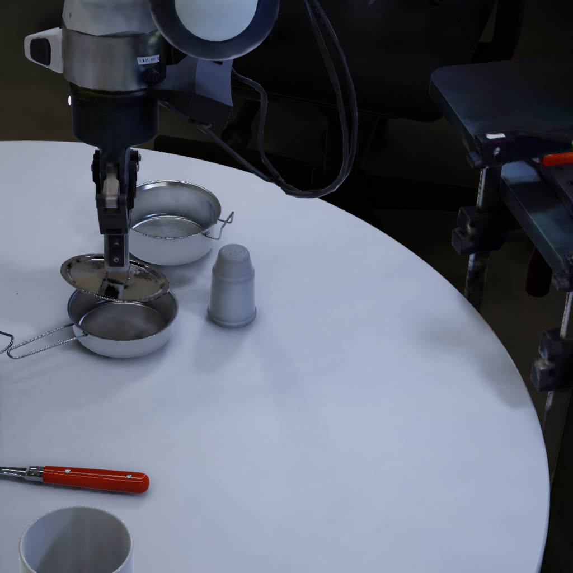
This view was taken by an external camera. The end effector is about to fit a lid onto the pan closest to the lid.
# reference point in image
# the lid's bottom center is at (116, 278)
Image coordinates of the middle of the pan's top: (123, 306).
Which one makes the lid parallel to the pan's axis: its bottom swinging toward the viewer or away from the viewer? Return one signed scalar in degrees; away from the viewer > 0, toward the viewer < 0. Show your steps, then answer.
If it were straight, the lid would be seen about 54° from end-on
It's seen about 66° from end-on
Its rear end leans 66 - 54 = 12° away from the viewer, so its bottom points toward the viewer
=> 12

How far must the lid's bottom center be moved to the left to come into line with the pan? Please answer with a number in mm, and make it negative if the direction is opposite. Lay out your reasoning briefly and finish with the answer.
Bottom at (116, 278), pan at (123, 306)
Gap along the axis ≈ 21.8 mm
Pushed straight on, it lands at (116, 297)
Its miss has a component of 6.7 px to the left
Scale that way ≈ 1.12 px/mm
Offset = 6.7 / 1.12 = 6.0 mm
=> -6.0

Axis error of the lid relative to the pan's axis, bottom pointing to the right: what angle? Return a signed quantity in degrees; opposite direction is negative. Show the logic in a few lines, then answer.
Bottom at (116, 278)
10 mm back along its center line: (117, 268)
If it were straight, that would be at (116, 269)
The difference has a component of 1.8 px to the right
At about 1.13 px/mm, that's 1.8 / 1.13 = 1.6 mm
Its rear end leans asin(1.6 / 10) = 9° that way, so its bottom points to the left
=> -9

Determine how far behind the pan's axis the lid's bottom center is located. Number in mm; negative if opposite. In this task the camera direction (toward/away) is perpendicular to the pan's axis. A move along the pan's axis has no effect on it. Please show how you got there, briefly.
Bottom at (116, 278), pan at (123, 306)
Gap along the axis ≈ 21.8 mm
Pushed straight on, it lands at (116, 297)
Its miss has a component of 8.9 px away from the viewer
Scale that way ≈ 0.67 px/mm
Offset = 8.9 / 0.67 = 13.3 mm
=> 13.3
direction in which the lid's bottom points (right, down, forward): [-0.19, 0.90, 0.39]
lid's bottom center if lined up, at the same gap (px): (123, 287)
